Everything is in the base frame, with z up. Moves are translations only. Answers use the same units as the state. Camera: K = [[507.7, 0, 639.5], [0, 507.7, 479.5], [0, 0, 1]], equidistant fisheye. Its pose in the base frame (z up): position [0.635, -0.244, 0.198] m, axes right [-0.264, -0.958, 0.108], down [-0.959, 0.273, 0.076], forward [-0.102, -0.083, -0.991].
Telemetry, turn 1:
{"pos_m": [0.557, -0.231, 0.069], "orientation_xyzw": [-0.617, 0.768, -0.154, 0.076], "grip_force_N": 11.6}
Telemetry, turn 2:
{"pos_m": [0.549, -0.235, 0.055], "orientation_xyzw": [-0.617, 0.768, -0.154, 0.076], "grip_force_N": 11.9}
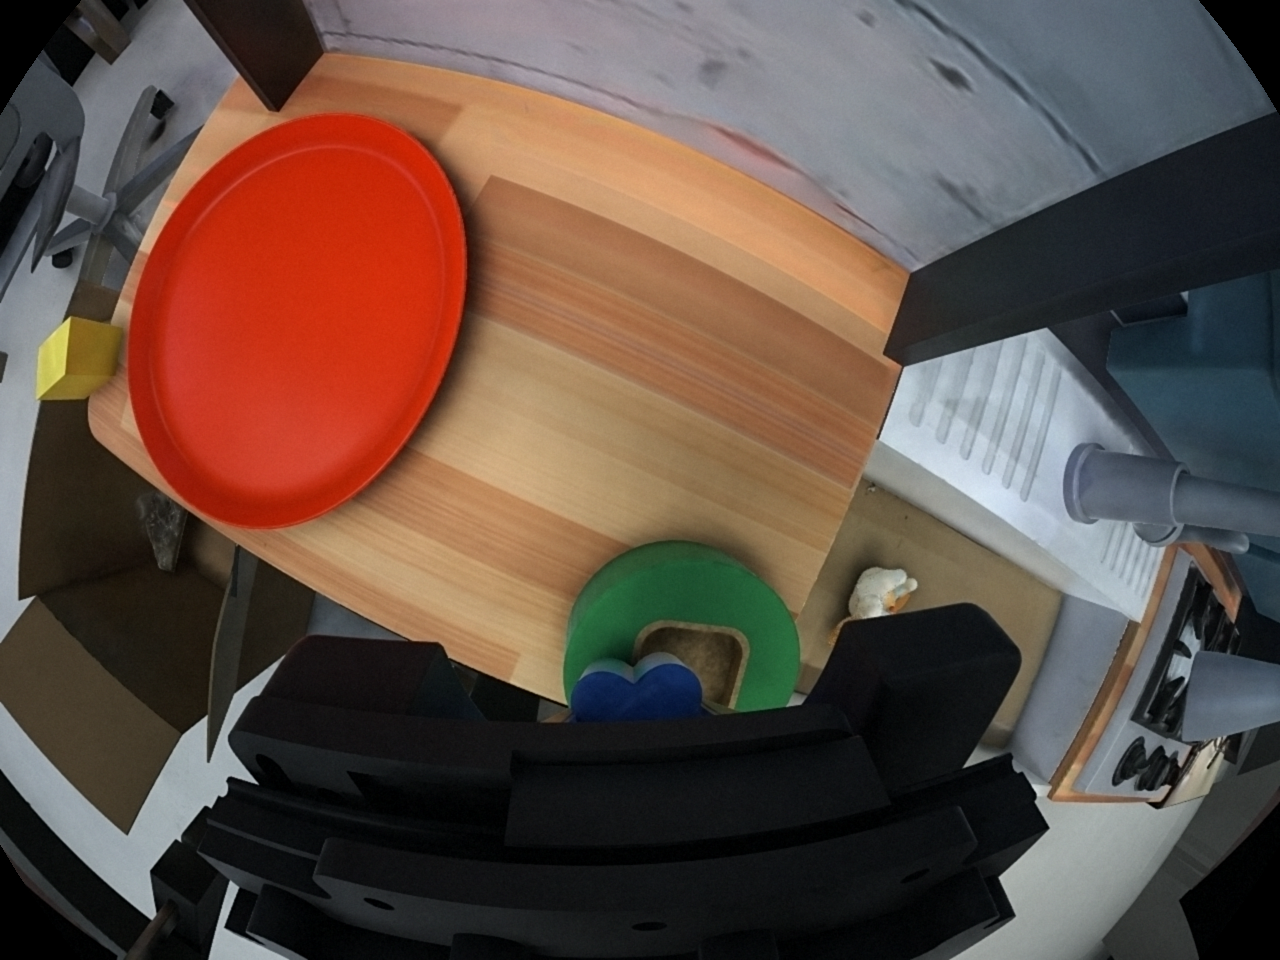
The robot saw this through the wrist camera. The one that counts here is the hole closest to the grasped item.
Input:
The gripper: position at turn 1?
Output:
[0.557, -0.231, 0.069]
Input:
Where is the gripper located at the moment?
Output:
[0.549, -0.235, 0.055]
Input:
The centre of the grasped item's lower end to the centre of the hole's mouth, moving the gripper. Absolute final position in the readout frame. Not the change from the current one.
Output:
[0.550, -0.255, 0.048]
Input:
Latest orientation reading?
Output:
[-0.617, 0.768, -0.154, 0.076]
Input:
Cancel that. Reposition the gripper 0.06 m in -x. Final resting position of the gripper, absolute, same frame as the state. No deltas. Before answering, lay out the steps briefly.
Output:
Now at [0.549, -0.235, 0.055]
Move by [-0.060, 0.000, 0.000]
x: 0.549 - 0.060 = 0.489
y: -0.235 + 0.000 = -0.235
z: 0.055 + 0.000 = 0.055
Answer: [0.489, -0.235, 0.055]
